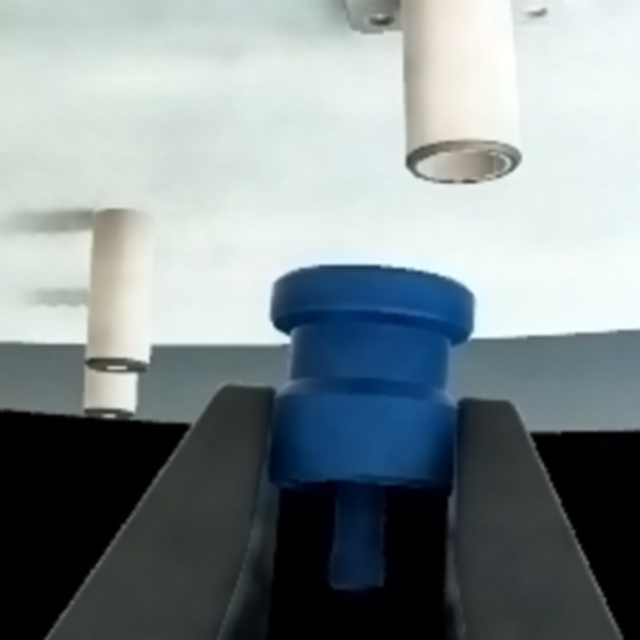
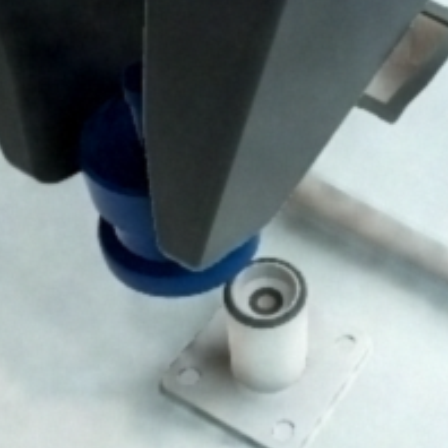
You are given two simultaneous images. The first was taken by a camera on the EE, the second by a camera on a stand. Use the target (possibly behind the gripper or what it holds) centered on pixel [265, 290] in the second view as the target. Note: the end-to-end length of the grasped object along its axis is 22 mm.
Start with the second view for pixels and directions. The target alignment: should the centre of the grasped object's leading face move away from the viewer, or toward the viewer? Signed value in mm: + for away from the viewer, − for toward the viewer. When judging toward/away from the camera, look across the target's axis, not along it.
-2.1

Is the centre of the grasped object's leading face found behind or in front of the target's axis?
Behind

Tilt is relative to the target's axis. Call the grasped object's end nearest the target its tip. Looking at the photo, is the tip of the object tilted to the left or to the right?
To the right.

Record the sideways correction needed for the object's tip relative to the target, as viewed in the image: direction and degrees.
Left, 3°

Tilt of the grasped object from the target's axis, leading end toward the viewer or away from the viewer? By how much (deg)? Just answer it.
3° toward

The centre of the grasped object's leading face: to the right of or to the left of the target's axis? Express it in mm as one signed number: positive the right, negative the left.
-7.2
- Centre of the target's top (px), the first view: (463, 166)
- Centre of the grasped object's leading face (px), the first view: (373, 287)
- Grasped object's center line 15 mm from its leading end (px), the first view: (361, 492)
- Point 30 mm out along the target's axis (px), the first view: (481, 587)
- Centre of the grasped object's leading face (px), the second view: (183, 238)
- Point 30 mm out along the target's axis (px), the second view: (255, 94)
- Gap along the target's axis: 8.0 mm
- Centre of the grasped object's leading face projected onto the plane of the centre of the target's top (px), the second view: (190, 282)
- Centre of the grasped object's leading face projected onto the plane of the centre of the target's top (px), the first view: (372, 184)
